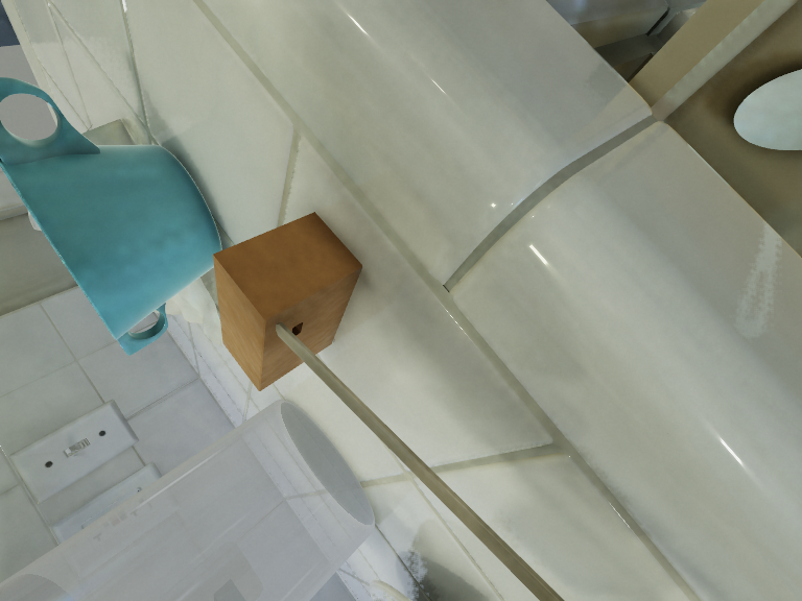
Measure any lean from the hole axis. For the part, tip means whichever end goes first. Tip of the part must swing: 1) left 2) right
2
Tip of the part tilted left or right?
Left
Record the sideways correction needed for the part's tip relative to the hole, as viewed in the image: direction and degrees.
Right, 5.7°
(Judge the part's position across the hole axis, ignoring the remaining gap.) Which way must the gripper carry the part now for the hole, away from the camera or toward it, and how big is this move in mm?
Away from the camera, 15.2 mm.
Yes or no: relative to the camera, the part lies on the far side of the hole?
No
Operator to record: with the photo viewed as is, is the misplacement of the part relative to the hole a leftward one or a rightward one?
Leftward
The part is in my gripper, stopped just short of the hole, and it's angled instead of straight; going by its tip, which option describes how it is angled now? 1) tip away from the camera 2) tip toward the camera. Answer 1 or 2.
1
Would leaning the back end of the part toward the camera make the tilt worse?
Yes
